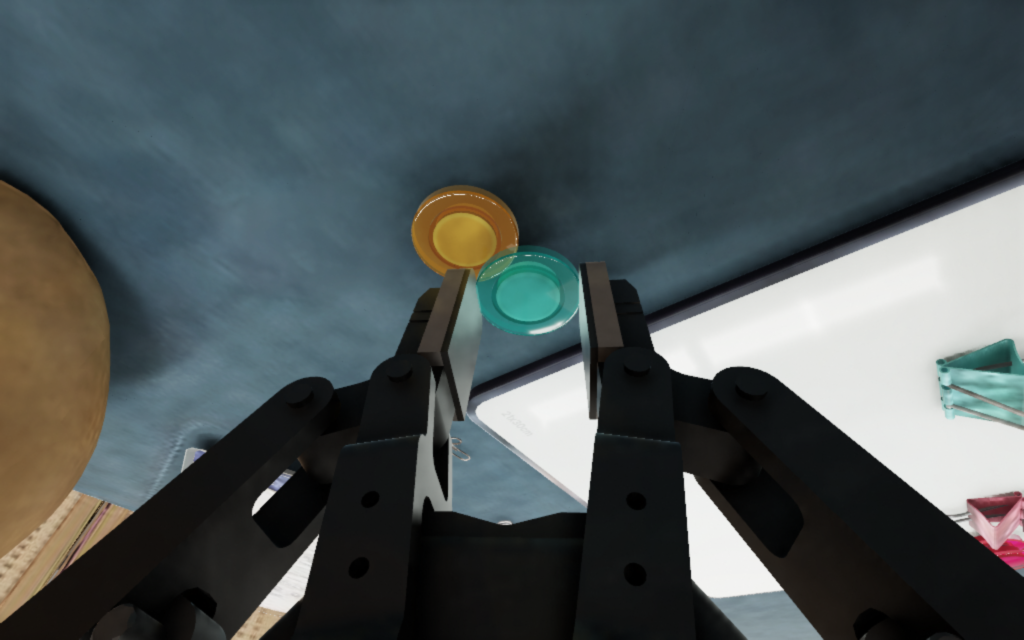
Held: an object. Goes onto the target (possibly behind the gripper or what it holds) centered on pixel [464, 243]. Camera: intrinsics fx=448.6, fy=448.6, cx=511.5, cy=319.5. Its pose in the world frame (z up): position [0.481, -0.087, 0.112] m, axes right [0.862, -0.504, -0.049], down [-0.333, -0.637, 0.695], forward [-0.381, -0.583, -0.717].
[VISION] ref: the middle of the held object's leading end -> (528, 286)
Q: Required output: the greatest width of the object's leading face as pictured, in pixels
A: 104 px
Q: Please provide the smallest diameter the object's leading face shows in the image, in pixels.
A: 81 px
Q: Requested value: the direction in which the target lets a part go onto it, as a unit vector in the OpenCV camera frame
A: [0.05, -0.70, 0.72]
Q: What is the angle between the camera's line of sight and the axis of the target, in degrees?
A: 35°
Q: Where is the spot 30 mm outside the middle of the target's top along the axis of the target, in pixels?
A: (448, 316)
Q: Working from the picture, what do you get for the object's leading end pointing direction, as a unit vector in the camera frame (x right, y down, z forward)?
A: [0.05, -0.68, 0.73]
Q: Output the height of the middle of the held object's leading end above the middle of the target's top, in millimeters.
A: 4.0 mm
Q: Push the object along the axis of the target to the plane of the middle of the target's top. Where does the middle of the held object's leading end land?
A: (528, 277)
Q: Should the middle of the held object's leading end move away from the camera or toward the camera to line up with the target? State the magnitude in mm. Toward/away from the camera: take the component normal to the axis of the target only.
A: toward, 9.4 mm
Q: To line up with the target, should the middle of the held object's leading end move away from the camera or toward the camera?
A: toward
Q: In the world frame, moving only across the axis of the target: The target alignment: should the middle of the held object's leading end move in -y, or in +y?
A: +y
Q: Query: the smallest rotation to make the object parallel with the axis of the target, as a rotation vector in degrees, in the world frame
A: [1, -1, 0]
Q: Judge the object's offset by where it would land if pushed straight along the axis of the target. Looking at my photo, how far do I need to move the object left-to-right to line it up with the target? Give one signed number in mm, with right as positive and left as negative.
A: -19.6 mm
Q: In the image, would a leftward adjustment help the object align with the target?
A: Yes
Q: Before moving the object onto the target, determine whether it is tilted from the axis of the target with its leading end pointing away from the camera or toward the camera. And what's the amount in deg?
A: away, 1°
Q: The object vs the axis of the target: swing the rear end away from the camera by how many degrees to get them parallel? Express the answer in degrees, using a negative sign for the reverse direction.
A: 1
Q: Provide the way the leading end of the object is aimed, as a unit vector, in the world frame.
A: [-0.01, -0.02, -1.00]
